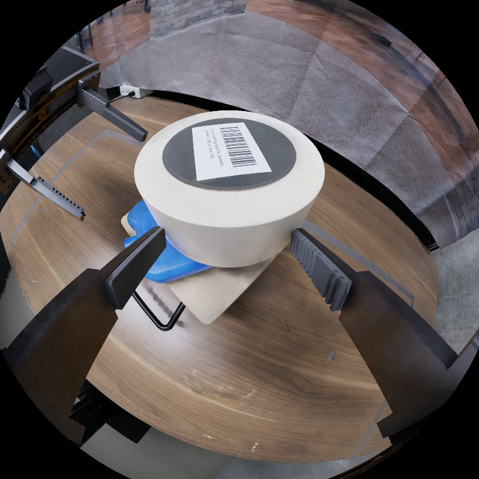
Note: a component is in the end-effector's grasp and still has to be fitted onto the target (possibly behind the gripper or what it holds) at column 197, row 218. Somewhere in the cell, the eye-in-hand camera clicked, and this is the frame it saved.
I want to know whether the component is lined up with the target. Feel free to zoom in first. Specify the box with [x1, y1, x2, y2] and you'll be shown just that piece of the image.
[110, 100, 390, 380]
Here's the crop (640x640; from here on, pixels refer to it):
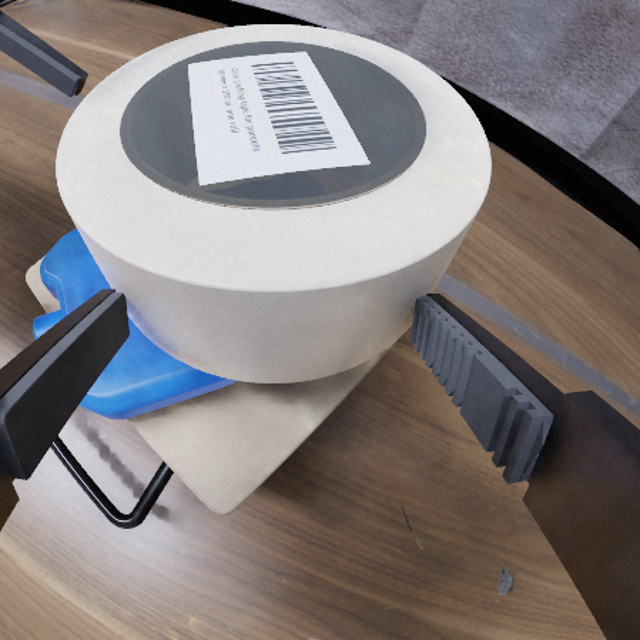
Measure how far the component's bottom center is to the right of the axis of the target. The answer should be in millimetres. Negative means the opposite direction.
25.1
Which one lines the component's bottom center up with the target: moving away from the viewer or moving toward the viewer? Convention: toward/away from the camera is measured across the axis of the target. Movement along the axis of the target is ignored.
Toward
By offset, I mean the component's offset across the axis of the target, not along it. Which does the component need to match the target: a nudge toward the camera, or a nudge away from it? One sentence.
It needs a nudge toward the camera.
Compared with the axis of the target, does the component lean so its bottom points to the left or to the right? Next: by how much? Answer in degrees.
Right, 7 degrees
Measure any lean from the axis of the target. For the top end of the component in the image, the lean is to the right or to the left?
left
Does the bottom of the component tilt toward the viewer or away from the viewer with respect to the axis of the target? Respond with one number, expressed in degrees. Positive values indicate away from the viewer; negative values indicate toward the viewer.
-6
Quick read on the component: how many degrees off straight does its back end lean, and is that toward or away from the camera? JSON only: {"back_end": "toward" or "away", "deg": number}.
{"back_end": "away", "deg": 6}
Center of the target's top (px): (201, 270)
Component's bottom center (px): (273, 219)
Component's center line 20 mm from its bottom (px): (273, 177)
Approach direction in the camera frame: [-0.17, 0.37, 0.91]
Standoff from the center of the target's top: 27.3 mm
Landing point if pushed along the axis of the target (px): (265, 259)
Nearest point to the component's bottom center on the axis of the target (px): (198, 231)
